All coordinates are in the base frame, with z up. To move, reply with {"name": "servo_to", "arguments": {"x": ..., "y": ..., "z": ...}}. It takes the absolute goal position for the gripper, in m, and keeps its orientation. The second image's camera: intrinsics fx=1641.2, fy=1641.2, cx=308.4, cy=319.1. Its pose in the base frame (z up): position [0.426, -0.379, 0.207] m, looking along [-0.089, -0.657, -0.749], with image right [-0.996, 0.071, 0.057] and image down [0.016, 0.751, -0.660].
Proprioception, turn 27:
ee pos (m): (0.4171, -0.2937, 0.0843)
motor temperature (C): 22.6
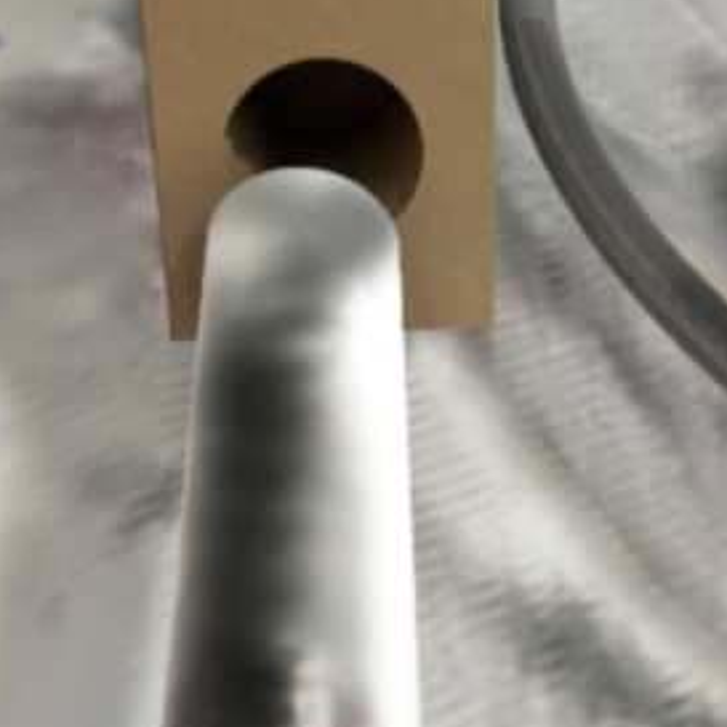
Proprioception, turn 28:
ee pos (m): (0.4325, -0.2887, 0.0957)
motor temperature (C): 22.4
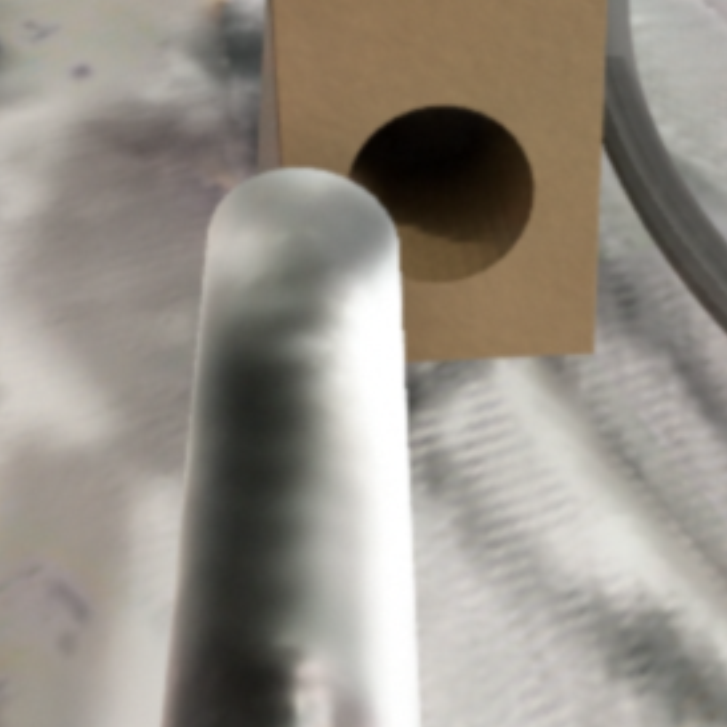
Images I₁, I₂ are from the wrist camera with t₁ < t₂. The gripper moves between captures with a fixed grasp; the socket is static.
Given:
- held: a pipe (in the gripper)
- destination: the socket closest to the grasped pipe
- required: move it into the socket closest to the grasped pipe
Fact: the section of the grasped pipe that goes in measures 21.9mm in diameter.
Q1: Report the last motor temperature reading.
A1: 22.4 C
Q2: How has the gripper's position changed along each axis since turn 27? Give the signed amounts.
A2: (0.0154, 0.0050, 0.0114)
